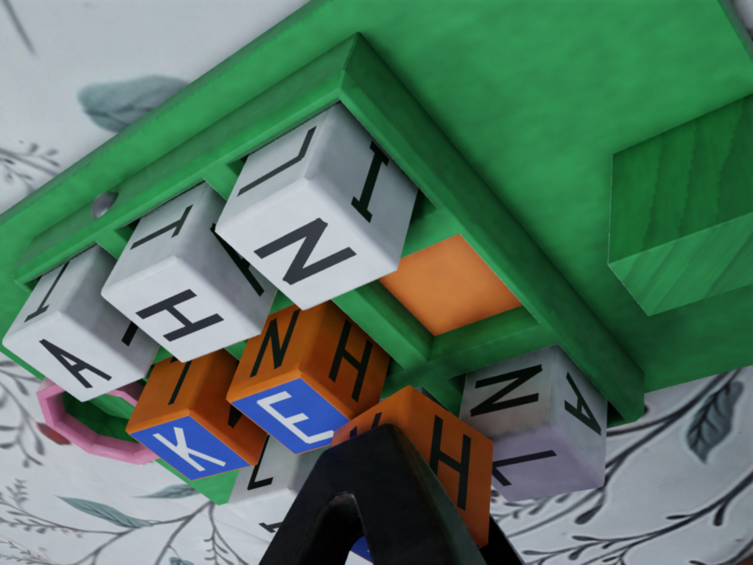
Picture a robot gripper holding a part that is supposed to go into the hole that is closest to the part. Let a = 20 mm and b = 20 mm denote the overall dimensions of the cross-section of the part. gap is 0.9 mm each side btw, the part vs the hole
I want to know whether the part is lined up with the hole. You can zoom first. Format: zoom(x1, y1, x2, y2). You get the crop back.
zoom(210, 70, 660, 520)
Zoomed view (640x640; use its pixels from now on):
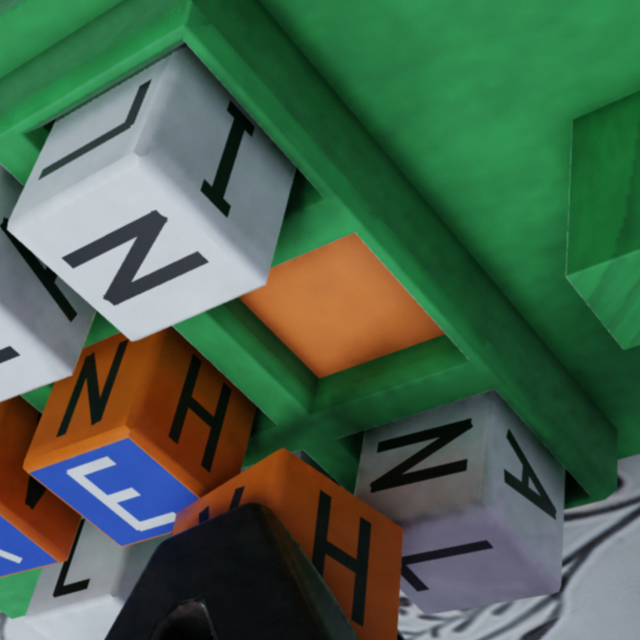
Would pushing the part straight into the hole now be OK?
Not yet. Swing the part's rear end 3° left and 4° farther from the camera, pivoting on its leading end. Roll it 11° clockwise, as seen from its rear end. Shift the part 14.1 mm closer to the camera. Then guide it straight in.
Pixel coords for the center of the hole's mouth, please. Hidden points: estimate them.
(331, 331)
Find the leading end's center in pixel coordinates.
(289, 517)
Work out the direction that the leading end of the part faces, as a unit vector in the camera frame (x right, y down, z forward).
[0.14, -0.69, 0.71]
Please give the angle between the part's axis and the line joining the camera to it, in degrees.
54°
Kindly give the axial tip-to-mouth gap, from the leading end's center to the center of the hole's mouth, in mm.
17.7 mm
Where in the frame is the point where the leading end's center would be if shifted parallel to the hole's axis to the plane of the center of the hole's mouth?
(313, 402)
